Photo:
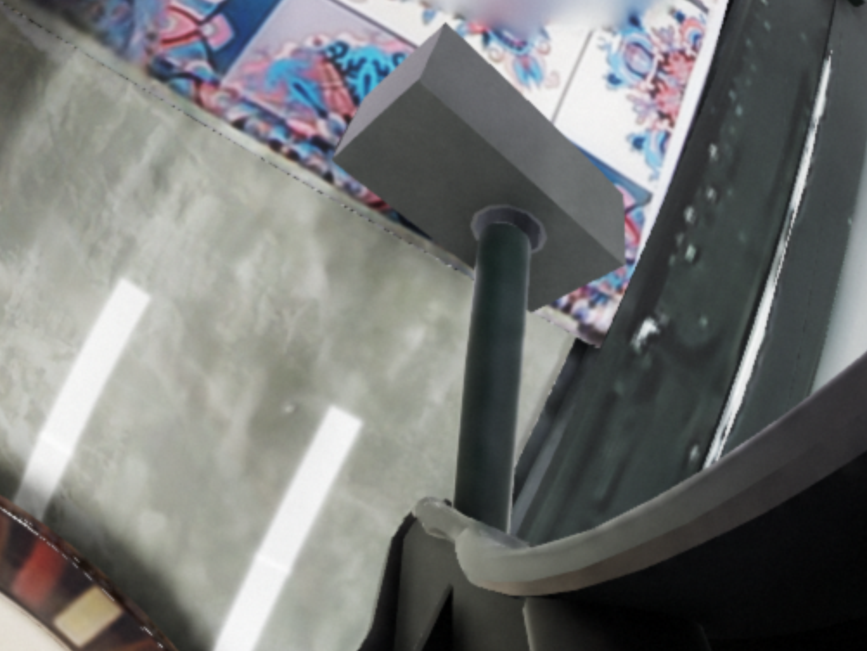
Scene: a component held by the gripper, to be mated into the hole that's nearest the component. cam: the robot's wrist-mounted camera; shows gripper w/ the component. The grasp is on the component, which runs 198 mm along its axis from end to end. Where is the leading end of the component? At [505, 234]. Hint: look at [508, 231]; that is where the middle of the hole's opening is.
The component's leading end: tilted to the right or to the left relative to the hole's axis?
Left

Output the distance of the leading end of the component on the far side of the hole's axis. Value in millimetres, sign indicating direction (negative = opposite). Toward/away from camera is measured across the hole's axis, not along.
-0.5

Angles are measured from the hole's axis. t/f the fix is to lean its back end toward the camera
false

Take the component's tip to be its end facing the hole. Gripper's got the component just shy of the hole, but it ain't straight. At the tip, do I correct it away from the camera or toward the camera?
Toward

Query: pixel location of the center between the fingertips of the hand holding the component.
[467, 500]

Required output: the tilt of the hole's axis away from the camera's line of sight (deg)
45°

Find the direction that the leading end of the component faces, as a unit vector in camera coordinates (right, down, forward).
[0.02, -0.65, 0.76]

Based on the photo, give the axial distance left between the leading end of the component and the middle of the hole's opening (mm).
1.4 mm

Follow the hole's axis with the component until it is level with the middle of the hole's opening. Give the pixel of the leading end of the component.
[506, 230]
